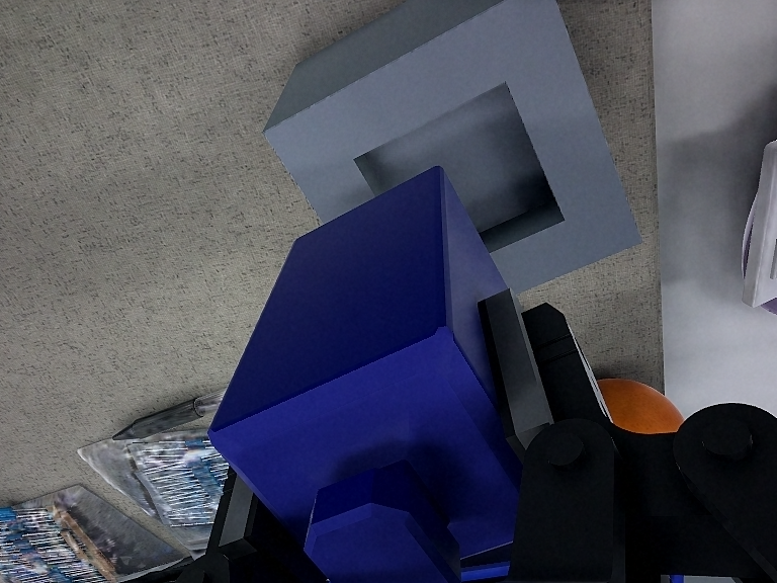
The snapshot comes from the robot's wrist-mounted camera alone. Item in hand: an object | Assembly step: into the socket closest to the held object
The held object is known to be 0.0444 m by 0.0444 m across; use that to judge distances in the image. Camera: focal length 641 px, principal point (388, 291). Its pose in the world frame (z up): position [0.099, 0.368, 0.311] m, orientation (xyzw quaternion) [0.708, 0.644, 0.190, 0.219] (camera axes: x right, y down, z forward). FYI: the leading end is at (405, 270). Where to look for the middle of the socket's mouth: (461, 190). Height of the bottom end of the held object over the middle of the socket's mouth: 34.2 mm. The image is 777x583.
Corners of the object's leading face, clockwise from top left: (292, 239), (440, 161), (515, 300), (375, 361)
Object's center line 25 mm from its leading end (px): (401, 317)
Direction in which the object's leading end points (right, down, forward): [0.06, -0.48, 0.88]
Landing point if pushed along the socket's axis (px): (404, 213)
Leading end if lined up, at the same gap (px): (472, 245)
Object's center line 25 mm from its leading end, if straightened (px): (406, 325)
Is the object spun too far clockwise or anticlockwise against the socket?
anticlockwise
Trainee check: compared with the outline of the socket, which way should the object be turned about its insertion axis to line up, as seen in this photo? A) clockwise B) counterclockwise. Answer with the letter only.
A
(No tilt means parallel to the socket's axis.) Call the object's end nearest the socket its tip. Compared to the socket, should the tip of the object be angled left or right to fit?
Left.
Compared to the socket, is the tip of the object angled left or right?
Right.
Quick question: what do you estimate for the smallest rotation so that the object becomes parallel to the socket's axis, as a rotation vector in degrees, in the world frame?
[-2, 5, 0]
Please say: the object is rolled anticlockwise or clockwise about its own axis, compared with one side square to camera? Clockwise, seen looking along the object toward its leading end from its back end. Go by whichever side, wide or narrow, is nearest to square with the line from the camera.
Anticlockwise
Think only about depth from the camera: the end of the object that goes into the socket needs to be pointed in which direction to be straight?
Toward the camera
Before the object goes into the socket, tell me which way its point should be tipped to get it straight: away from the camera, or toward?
Toward
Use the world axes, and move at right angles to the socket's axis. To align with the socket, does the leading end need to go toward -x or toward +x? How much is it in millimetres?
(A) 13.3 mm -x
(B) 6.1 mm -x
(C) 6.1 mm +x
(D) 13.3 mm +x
B
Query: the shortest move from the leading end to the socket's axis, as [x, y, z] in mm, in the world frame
[-6.1, 18.3, 0.0]
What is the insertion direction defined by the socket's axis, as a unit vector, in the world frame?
[0.00, 0.00, -1.00]
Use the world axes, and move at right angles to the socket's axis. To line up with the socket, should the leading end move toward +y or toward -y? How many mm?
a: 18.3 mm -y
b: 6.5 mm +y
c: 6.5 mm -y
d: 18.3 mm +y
d
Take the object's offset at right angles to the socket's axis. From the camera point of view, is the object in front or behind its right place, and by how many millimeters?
Behind, 5.5 mm
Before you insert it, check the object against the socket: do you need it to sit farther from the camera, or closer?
Closer
